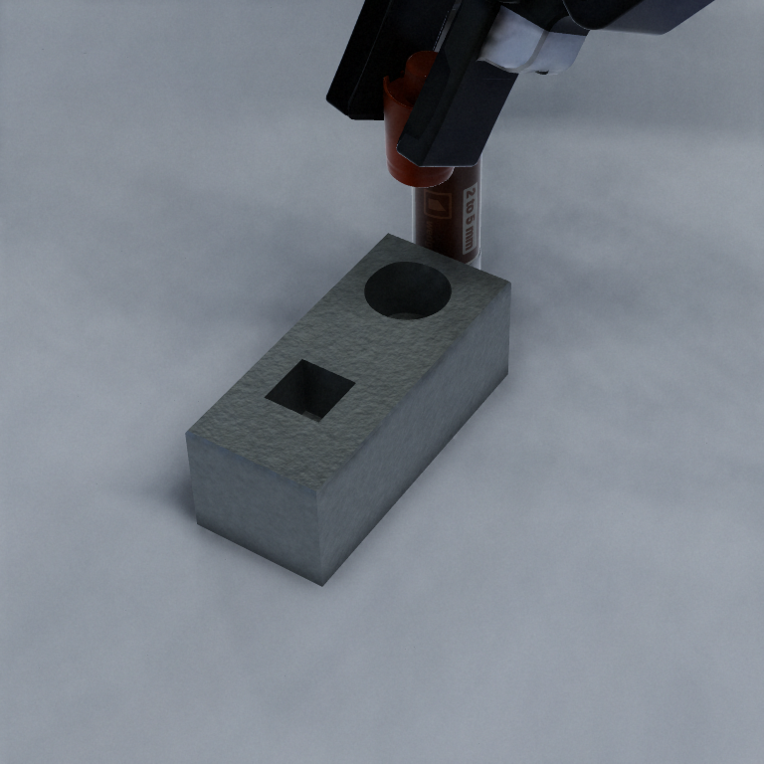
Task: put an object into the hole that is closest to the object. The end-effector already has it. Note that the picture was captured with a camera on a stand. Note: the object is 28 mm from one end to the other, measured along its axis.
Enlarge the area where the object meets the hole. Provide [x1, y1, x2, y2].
[130, 0, 560, 430]
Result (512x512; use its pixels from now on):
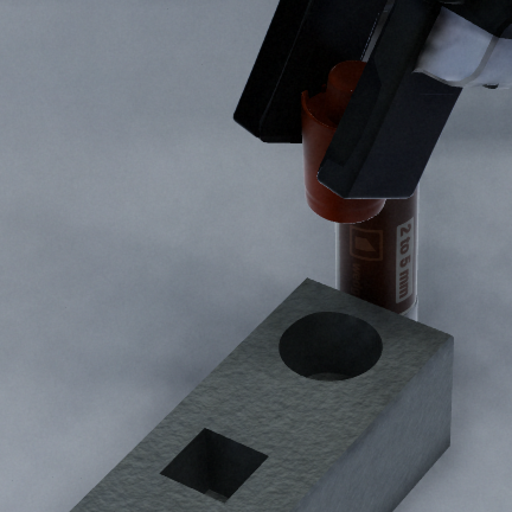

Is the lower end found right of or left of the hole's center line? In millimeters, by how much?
Right, 3.2 mm

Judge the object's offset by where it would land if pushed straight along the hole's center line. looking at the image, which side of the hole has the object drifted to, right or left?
right

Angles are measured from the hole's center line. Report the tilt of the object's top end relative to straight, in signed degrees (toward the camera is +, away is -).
+4.4°

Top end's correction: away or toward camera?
away

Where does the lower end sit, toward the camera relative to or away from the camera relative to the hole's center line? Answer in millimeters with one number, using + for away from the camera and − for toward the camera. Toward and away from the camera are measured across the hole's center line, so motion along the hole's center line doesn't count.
-6.8

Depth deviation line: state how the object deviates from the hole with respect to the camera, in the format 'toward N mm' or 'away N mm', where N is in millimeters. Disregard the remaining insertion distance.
toward 6.8 mm

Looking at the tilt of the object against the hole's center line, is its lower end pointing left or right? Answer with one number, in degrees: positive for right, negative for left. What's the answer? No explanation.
-3.6
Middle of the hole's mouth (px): [330, 345]
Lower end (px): [345, 196]
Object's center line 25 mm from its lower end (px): [353, 89]
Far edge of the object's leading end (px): [345, 169]
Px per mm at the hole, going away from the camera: 3.3
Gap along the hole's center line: 42.0 mm
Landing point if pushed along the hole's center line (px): [346, 368]
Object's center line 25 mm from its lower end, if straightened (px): [344, 82]
